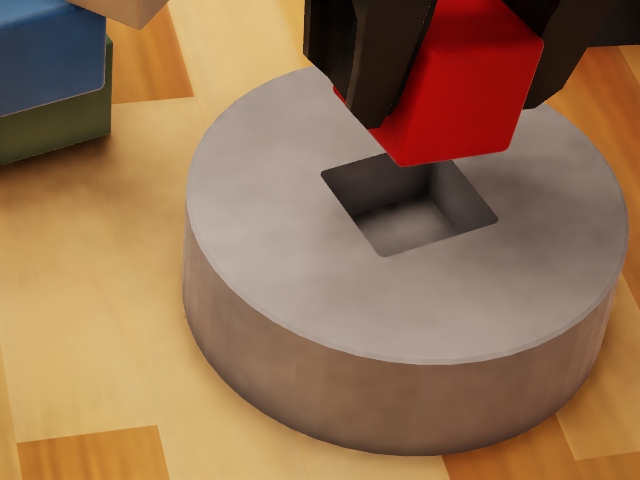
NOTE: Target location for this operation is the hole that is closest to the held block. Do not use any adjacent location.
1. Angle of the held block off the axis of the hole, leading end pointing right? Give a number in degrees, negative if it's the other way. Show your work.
Leading end at x=418, y=122
20 mm back along its center line: x=442, y=45
If it were straight, that would be at x=430, y=50
The difference has a component of 11.9 px right
At about 4.75 px/mm, that's 11.9 / 4.75 = 2.5 mm
Its top leans asin(2.5 / 20) = 7° that way, so its leading end points left
Answer: -7
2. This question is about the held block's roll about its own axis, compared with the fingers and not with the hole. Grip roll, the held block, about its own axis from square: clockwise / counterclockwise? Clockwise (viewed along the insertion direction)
Counterclockwise
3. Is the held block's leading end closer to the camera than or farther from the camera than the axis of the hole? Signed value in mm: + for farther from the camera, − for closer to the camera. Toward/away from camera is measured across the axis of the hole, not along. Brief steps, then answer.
Leading end at x=418, y=122, hole at x=408, y=196
Gap along the axis ≈ 21.8 mm
Pushed straight in, it lands at x=407, y=195
Its miss has a component of 0.6 px farther from the camera
Scale that way ≈ 3.0 px/mm
Offset = 0.6 / 3.0 = 0.2 mm
Answer: 0.2
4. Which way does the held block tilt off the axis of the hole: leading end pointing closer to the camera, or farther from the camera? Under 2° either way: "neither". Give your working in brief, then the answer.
If it were straight, the held block would be seen about 50° from end-on
It's seen about 58° from end-on
Its top leans 58 - 50 = 8° farther from the camera, so its leading end points closer to the camera
Answer: Closer
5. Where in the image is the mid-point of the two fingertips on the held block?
x=428, y=89
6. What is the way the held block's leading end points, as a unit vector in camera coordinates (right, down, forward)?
[-0.22, 0.78, 0.59]
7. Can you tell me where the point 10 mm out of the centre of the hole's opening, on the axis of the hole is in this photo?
x=414, y=163
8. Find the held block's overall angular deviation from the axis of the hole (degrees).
11
